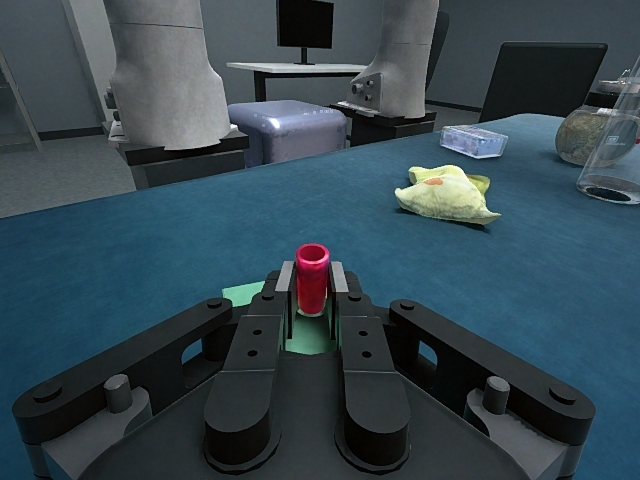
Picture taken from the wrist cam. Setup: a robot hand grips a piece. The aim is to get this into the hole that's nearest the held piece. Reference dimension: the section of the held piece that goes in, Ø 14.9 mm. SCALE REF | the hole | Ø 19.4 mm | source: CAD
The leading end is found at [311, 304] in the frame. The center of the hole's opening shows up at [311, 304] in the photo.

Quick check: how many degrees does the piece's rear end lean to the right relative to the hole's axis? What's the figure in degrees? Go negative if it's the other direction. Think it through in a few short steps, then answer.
Leading end at [311, 304]
30 mm back along its center line: [312, 262]
If it were straight, that would be at [313, 259]
The difference has a component of 0.9 px to the left
At about 2.04 px/mm, that's 0.9 / 2.04 = 0.4 mm
Its rear end leans asin(0.4 / 30) = 1° that way, so its leading end points to the right
Answer: -1
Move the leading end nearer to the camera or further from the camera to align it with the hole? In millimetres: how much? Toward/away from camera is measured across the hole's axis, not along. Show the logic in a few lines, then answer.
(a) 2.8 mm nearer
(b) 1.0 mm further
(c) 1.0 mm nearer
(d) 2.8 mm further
Leading end at [311, 304], hole at [311, 304]
Gap along the axis ≈ 2.0 mm
Pushed straight in, it lands at [311, 307]
Its miss has a component of 3.6 px nearer to the camera
Scale that way ≈ 1.28 px/mm
Offset = 3.6 / 1.28 = 2.8 mm
Answer: d
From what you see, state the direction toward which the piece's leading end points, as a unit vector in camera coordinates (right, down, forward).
[-0.02, 0.82, 0.58]
